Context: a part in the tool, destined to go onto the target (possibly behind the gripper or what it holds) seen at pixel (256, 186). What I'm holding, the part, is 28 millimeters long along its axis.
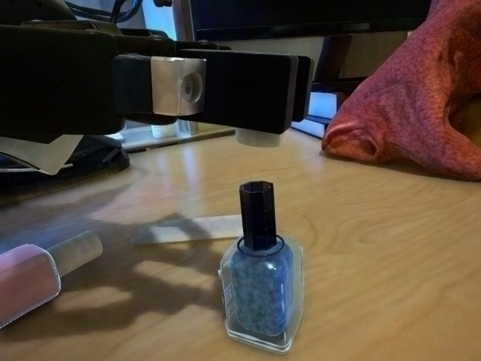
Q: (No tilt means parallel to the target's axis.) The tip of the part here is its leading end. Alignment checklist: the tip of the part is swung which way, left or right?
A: left
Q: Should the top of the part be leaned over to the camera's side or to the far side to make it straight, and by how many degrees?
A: To the far side, 4 degrees.
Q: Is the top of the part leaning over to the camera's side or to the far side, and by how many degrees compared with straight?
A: To the camera's side, 4 degrees.
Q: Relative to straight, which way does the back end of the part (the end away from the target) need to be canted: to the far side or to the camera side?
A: Far side
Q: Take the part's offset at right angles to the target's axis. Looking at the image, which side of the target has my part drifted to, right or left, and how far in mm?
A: Right, 2.6 mm
